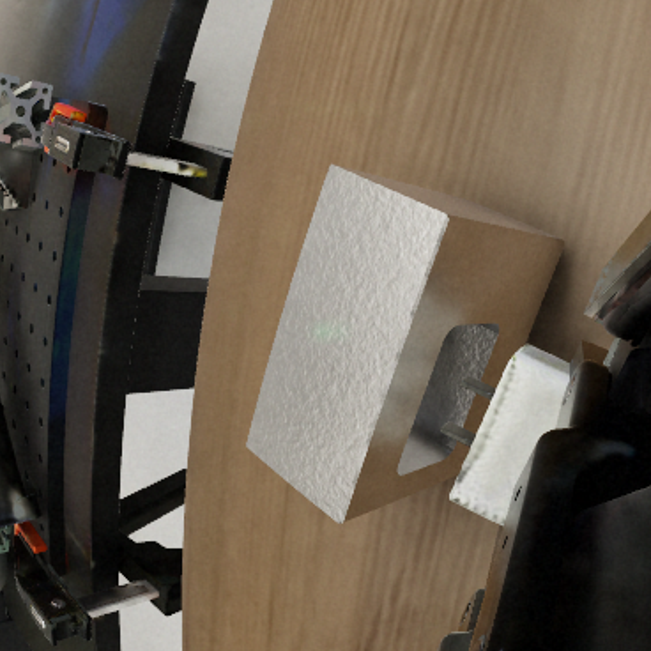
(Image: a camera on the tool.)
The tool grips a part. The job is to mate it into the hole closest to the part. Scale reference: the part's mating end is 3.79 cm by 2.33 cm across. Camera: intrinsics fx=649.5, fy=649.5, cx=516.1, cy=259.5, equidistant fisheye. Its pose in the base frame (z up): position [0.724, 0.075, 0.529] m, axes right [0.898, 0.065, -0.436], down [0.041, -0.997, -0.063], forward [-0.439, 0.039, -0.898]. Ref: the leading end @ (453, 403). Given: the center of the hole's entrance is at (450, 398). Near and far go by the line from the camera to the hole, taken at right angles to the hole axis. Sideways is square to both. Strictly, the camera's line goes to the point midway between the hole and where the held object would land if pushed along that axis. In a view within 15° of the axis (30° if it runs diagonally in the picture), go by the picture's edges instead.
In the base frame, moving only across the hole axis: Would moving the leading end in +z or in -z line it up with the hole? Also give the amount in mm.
-z, 9 mm
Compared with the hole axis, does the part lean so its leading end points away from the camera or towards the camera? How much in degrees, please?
Towards, 15.6 deg
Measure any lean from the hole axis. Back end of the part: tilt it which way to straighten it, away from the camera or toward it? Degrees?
Toward the camera, 15.6°
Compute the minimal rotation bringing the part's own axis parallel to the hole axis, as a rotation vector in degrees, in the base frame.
[-5, -15, 2]
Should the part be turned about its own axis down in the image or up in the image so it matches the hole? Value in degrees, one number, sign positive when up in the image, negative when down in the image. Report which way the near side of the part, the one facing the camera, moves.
-1.5
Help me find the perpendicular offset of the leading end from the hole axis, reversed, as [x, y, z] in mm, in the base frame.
[-1.1, -3.0, -9.4]
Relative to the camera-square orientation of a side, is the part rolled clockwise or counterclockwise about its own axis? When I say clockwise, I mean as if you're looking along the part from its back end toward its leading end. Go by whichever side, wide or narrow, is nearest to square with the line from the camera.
Counterclockwise
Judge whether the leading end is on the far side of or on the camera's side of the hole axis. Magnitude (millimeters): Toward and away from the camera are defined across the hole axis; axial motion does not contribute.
Camera's side, 10 mm
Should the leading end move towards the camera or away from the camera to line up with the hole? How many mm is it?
Away, 10 mm
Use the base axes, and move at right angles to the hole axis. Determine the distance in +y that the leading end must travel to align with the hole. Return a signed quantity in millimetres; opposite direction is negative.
-3
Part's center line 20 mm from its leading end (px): (530, 440)
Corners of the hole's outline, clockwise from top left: (449, 325), (503, 322), (451, 457), (393, 478)
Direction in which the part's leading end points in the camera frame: [-0.90, -0.40, 0.16]
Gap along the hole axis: 6 mm
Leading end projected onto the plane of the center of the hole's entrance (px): (433, 391)
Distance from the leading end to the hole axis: 10 mm
